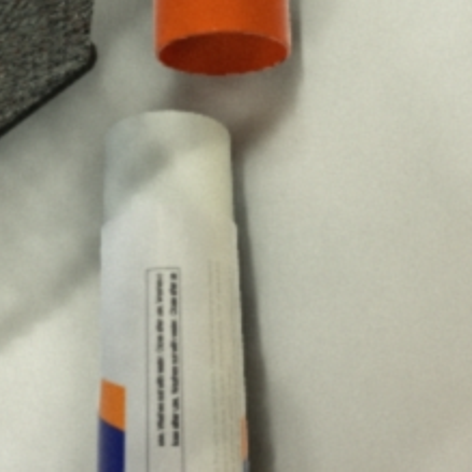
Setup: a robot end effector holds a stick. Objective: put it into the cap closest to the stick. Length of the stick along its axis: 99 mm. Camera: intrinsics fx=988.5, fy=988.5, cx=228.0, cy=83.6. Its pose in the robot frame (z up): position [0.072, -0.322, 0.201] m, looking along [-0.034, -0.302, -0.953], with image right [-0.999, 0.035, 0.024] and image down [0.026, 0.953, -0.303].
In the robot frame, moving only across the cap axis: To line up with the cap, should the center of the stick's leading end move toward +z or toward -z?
+z

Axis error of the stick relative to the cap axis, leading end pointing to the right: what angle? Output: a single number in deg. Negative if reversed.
0
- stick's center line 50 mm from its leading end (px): (171, 396)
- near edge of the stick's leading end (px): (165, 110)

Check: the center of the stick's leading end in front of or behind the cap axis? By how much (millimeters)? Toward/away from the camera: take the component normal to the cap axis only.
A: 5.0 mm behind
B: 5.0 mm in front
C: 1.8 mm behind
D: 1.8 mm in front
A

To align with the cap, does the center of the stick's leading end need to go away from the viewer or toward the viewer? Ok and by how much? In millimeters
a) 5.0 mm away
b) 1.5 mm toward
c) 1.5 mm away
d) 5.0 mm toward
d
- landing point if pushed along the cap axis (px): (166, 64)
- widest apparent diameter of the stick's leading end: 124 px
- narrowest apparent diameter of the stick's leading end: 55 px
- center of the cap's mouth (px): (222, 54)

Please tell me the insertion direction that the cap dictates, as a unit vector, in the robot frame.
[0.00, -1.00, 0.00]

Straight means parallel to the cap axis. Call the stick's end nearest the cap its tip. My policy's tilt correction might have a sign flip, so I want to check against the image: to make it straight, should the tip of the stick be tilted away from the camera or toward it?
The tip should be tilted toward the camera.

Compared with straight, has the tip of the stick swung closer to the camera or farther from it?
farther

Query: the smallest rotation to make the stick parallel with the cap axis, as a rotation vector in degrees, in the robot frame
[-12, 0, 0]

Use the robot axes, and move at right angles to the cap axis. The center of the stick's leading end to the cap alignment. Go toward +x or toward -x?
-x

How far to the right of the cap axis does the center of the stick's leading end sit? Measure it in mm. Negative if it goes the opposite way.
-11.4
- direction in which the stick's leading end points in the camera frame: [-0.04, -0.87, 0.49]
